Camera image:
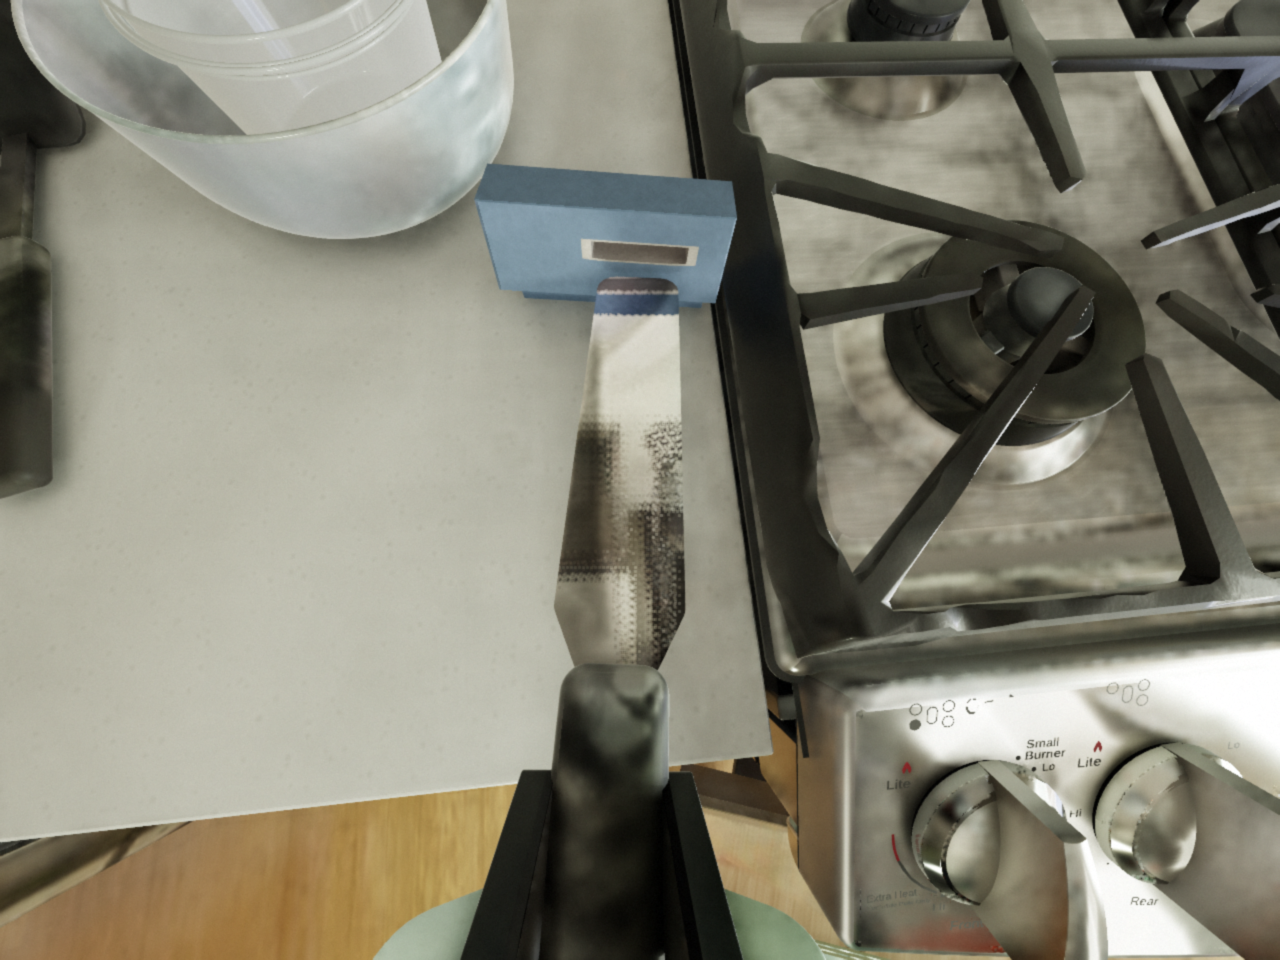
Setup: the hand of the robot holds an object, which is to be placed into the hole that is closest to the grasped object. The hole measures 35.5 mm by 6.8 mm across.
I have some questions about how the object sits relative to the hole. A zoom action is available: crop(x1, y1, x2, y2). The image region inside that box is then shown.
crop(510, 160, 890, 540)
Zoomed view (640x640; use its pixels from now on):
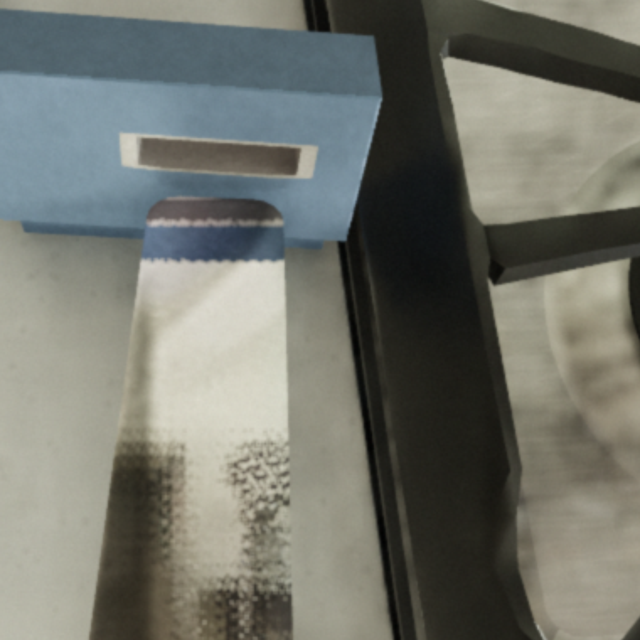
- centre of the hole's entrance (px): (218, 157)
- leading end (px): (216, 200)
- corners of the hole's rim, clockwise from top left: (136, 136), (301, 148), (296, 176), (137, 166)
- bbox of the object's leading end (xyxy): [162, 195, 270, 204]
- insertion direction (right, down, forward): [0.03, -0.88, 0.47]
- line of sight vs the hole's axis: 34°
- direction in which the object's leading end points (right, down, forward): [0.04, -0.89, 0.45]
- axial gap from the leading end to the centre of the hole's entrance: 4 mm
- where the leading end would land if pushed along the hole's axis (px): (216, 188)
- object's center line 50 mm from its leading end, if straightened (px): (209, 371)
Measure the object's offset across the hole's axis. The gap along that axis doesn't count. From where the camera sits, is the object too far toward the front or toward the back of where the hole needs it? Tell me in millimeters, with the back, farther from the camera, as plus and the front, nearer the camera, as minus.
+7 mm
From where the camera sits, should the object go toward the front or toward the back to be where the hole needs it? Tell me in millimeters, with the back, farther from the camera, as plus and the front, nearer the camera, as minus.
-7 mm
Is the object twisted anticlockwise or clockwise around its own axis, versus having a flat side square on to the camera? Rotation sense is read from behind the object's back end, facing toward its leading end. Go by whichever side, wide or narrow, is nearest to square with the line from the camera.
anticlockwise
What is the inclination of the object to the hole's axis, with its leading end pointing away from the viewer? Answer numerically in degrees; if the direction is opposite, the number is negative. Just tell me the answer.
-1
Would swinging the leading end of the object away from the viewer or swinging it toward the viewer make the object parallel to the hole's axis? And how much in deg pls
away, 1°
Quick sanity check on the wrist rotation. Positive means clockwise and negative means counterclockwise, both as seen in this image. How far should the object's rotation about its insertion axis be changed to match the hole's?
2°
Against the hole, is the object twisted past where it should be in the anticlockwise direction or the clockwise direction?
anticlockwise
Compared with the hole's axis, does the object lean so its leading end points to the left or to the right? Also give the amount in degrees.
0°
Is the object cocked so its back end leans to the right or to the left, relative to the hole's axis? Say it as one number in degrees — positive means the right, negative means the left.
0
